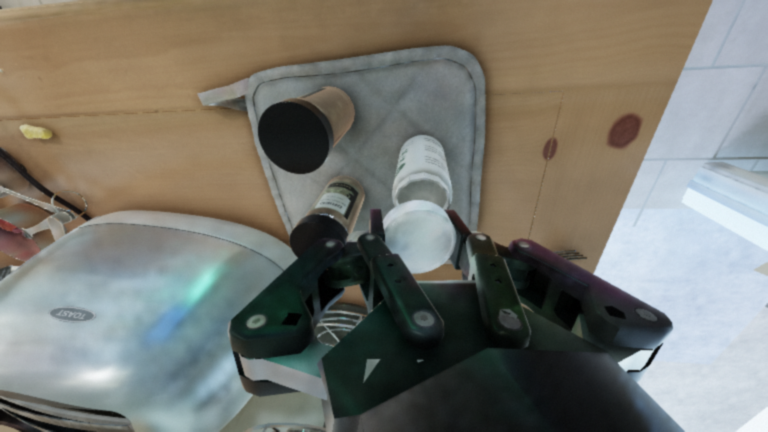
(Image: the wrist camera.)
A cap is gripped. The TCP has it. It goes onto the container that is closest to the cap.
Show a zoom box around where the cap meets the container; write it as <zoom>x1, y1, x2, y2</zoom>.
<zoom>360, 160, 480, 280</zoom>
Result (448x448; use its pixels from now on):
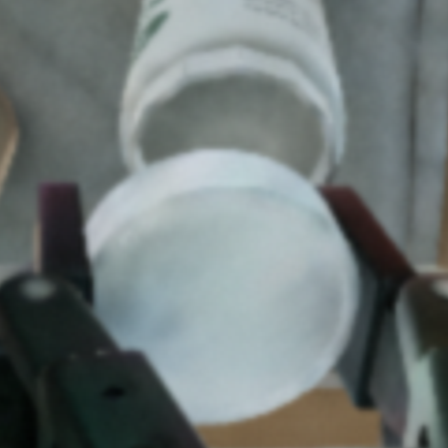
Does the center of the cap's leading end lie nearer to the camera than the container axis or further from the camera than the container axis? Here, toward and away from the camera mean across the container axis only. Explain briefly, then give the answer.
Leading end at x=207, y=270, container at x=230, y=163
Gap along the axis ≈ 22.7 mm
Pushed straight on, it lands at x=208, y=195
Its miss has a component of 32.5 px further from the camera
Scale that way ≈ 5.03 px/mm
Offset = 32.5 / 5.03 = 6.5 mm
Final answer: Further
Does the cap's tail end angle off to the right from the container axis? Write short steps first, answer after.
Leading end at x=207, y=270
10 mm back along its center line: x=217, y=305
If it were straight, that would be at x=207, y=309
The difference has a component of 10.9 px to the right
At about 6.85 px/mm, that's 10.9 / 6.85 = 1.6 mm
Its tail end leans asin(1.6 / 10) = 9° that way, so its leading end points to the left
Final answer: Yes
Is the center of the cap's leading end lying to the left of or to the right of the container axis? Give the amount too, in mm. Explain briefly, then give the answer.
Leading end at x=207, y=270, container at x=230, y=163
Gap along the axis ≈ 22.7 mm
Pushed straight on, it lands at x=208, y=195
Its miss has a component of 22.8 px to the left
Scale that way ≈ 5.84 px/mm
Offset = 22.8 / 5.84 = 3.9 mm
Final answer: 3.9 mm left
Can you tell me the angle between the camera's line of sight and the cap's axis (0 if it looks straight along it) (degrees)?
33
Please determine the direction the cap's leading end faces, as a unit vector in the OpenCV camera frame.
[-0.05, -0.47, 0.88]
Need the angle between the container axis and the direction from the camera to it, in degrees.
29
